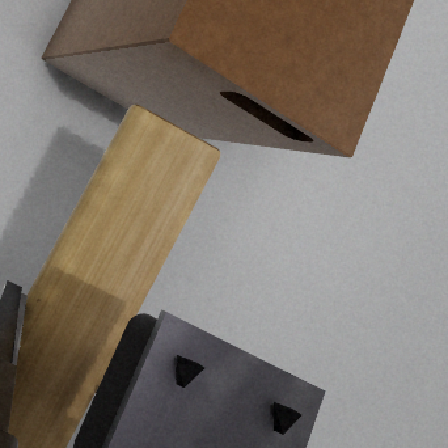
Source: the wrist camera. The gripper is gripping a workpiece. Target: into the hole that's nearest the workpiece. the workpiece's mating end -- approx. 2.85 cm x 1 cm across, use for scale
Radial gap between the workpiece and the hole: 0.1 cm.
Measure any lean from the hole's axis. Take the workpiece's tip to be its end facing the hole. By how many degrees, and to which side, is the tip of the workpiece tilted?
3.8° to the right

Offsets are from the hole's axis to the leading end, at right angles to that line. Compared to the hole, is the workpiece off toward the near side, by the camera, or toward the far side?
Toward the near side, 2.4 mm.

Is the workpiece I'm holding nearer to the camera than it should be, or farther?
It's nearer than it should be.

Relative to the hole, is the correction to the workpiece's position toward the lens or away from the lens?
Away from the lens

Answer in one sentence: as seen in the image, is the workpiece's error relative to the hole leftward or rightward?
Its error is leftward.

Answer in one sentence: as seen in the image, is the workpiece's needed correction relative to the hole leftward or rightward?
Its needed correction is rightward.

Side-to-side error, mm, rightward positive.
-21.2 mm

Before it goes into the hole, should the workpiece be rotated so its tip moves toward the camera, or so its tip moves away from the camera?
It should be rotated so its tip moves away from the camera.
